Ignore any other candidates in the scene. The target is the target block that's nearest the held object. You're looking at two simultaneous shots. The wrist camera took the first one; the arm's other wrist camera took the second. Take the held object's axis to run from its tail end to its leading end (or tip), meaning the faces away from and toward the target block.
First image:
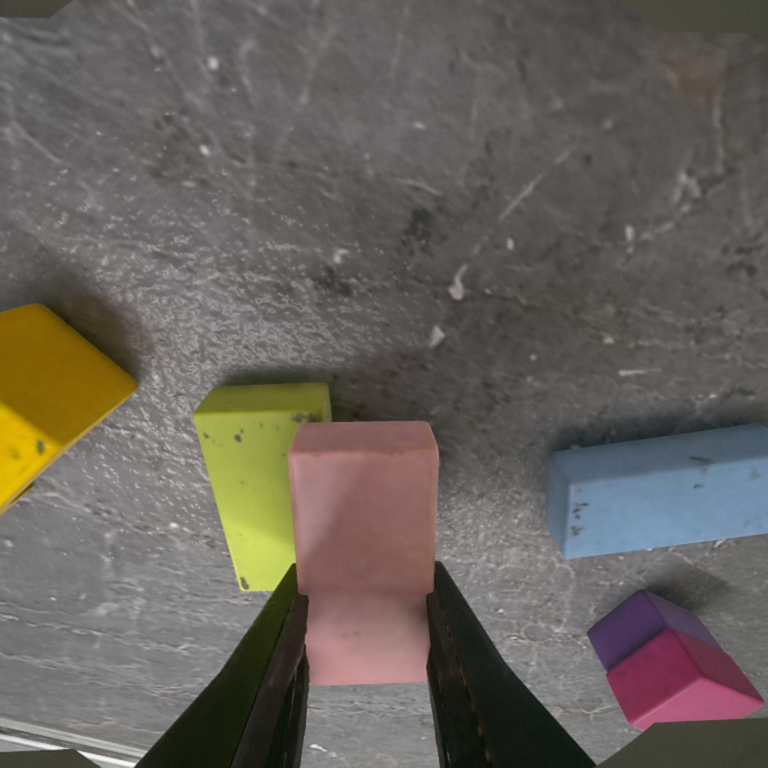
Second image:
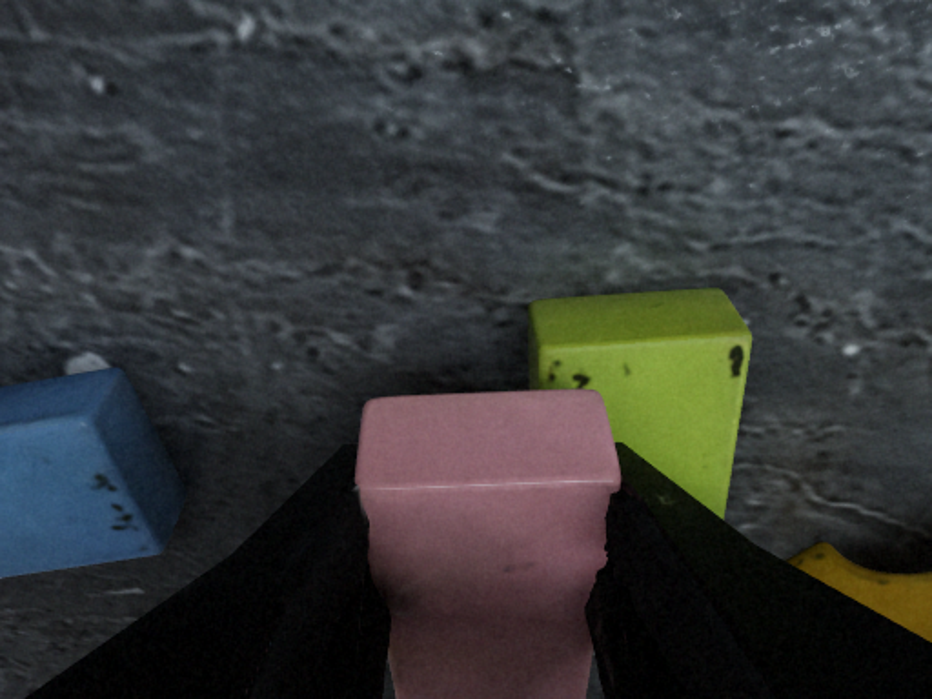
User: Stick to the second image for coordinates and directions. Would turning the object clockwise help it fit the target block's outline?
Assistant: No.
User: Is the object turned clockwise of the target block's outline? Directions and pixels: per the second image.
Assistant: Yes.
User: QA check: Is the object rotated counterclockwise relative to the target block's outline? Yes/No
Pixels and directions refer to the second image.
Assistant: No
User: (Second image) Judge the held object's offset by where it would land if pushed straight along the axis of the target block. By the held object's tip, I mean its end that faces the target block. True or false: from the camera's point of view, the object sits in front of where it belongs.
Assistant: True
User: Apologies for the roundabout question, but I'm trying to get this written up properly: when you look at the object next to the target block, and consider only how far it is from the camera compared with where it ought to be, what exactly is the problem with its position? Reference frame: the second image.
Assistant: It's too close to the camera
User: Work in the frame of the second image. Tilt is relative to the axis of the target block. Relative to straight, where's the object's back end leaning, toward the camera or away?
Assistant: It's leaning away from the camera.
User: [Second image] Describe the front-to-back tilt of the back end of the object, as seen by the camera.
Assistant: Leaning away from the camera
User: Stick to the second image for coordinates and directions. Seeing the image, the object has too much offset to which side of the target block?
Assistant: The left
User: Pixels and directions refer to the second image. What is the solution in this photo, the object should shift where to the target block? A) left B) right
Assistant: B
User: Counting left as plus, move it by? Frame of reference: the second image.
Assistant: -23 mm
